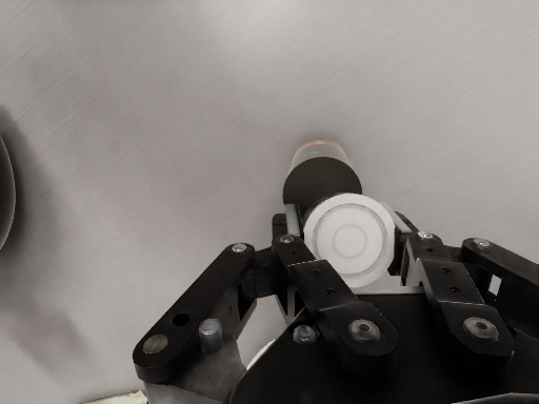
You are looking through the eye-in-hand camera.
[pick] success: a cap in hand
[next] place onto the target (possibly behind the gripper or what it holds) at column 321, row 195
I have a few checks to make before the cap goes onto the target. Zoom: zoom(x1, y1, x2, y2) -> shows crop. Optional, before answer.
zoom(270, 100, 470, 300)
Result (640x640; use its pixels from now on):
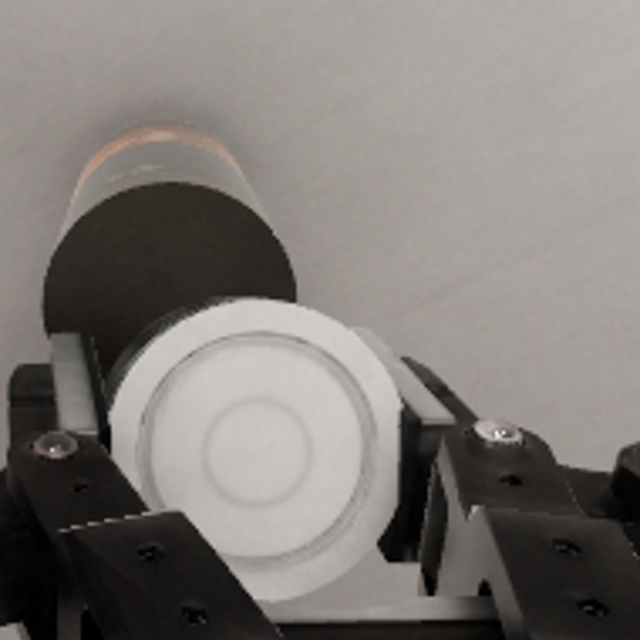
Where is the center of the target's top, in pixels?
[167, 307]
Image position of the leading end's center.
[233, 436]
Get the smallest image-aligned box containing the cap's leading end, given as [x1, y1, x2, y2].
[94, 296, 371, 573]
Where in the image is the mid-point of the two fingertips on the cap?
[200, 379]
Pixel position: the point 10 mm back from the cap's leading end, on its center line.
[251, 449]
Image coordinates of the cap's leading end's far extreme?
[258, 571]
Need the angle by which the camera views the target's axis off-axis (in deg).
17 deg
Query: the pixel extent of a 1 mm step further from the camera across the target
6.0
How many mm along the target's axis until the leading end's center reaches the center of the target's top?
20.0 mm
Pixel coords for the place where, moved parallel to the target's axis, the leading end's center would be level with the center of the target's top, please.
[223, 386]
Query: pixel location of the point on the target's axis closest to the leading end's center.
[170, 348]
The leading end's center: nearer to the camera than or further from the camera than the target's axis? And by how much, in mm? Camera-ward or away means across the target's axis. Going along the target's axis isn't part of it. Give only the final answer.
further, 14.6 mm
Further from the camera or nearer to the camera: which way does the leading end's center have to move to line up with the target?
nearer
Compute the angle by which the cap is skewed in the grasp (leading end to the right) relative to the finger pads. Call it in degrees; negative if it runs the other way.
-1
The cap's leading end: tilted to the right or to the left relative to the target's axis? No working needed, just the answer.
left
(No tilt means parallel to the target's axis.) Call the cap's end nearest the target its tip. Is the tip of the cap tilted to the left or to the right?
The tip is tilted to the left.
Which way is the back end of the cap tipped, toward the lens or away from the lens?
Toward the lens
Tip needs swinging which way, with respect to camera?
Toward the camera.
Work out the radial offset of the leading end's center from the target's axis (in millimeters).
16.2 mm
